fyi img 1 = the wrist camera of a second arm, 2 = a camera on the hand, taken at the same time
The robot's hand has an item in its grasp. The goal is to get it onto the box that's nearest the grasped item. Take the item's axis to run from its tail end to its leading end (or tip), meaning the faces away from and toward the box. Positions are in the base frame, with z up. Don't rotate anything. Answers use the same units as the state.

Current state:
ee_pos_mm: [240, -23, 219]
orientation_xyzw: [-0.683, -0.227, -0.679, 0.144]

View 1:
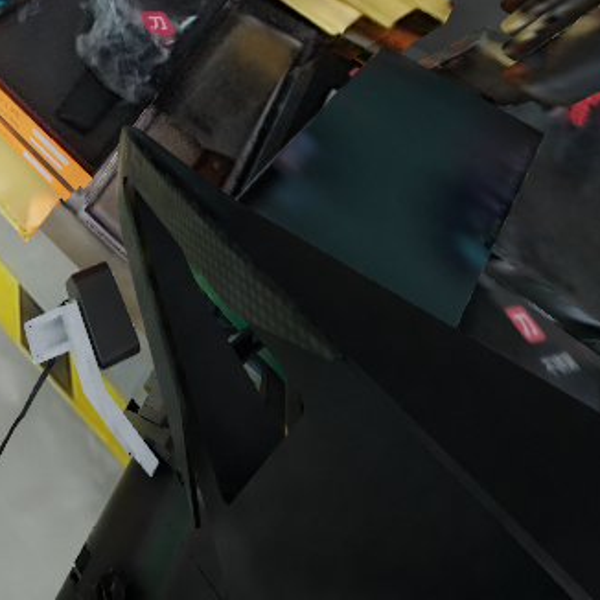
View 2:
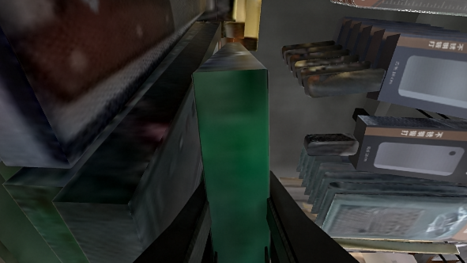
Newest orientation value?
[-0.683, -0.227, -0.679, 0.144]
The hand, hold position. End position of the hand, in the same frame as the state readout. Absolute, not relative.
[240, -23, 219]
